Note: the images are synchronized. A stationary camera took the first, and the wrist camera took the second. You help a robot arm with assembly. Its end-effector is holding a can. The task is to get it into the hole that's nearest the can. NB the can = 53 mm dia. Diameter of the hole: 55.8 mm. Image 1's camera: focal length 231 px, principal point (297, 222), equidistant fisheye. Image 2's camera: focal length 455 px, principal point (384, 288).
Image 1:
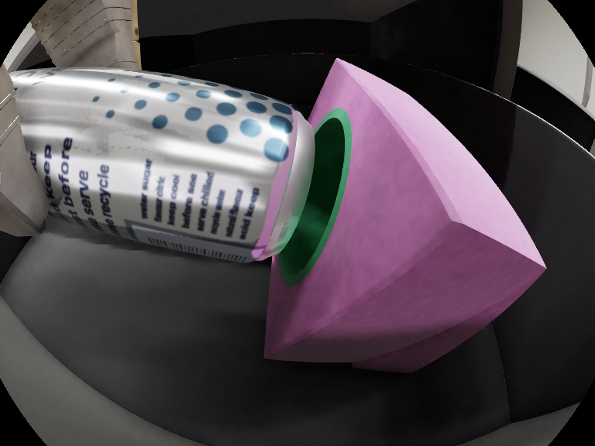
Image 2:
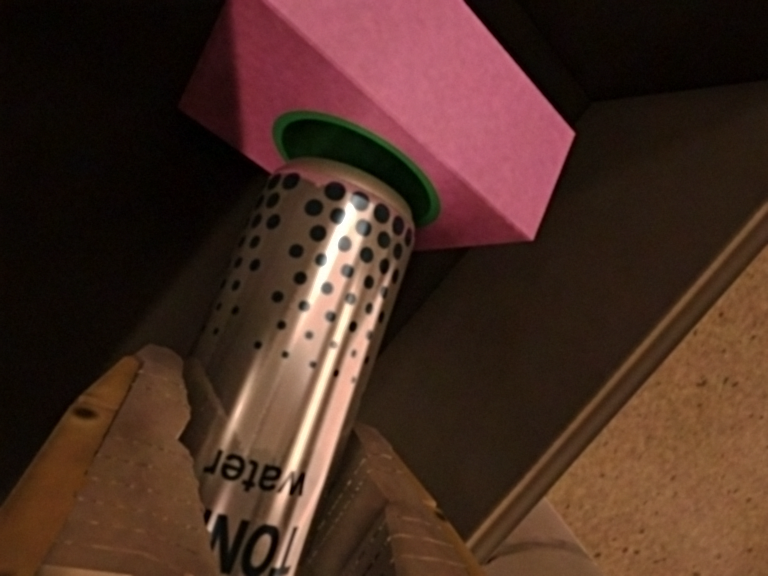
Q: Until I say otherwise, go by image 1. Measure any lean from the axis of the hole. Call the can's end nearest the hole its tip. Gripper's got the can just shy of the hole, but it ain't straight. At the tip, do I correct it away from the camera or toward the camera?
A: Toward
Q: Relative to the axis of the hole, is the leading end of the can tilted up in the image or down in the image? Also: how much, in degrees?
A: up, 1°
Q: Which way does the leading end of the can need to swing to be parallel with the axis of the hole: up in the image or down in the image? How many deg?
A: down, 1°
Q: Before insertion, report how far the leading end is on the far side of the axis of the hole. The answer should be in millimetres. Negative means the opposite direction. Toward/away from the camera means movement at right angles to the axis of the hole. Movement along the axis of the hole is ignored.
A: -0.7
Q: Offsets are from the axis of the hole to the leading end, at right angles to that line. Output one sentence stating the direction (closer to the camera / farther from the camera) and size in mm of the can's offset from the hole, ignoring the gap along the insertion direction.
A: The can is 0.7 mm closer to the camera.
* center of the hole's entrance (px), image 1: (305, 194)
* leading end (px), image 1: (286, 187)
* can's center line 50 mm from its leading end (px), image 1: (141, 154)
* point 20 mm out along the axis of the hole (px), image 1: (249, 178)
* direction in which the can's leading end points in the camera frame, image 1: [0.92, 0.20, 0.34]
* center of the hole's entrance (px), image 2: (355, 177)
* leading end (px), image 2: (347, 195)
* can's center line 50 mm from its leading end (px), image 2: (293, 335)
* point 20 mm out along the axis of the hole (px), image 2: (329, 226)
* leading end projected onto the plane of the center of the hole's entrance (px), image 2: (357, 177)
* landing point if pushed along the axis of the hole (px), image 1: (306, 193)
